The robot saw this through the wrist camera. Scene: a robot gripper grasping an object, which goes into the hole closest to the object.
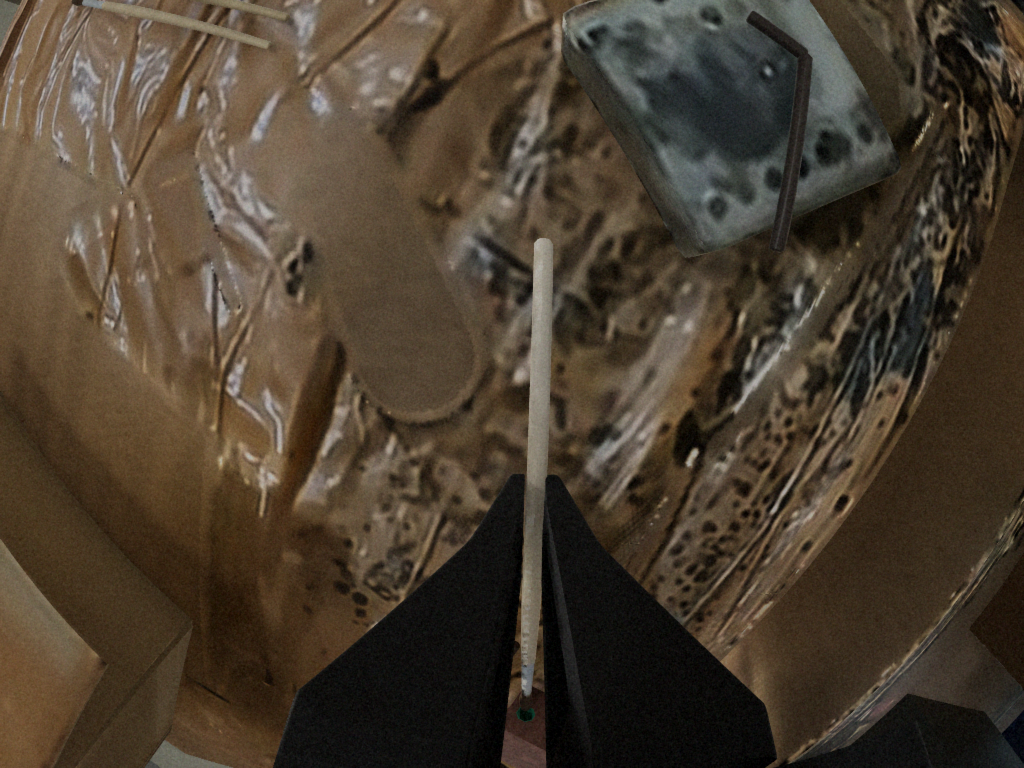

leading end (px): (525, 706)
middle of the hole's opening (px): (525, 713)
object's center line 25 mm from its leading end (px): (526, 683)
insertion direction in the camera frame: [-0.02, 0.90, 0.44]
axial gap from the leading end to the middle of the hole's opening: 1.5 mm
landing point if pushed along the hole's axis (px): (525, 708)
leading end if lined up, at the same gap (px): (525, 712)
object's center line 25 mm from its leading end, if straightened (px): (528, 681)

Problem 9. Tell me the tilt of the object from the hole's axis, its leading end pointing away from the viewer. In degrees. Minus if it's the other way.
2

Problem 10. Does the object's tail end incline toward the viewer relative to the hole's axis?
yes

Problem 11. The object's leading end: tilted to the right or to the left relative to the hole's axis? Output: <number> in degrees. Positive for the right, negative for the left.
1

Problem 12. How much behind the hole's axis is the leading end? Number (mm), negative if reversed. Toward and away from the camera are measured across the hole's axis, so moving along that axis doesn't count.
2.8

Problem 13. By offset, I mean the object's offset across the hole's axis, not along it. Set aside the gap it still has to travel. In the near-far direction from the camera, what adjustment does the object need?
Move it nearer the camera.
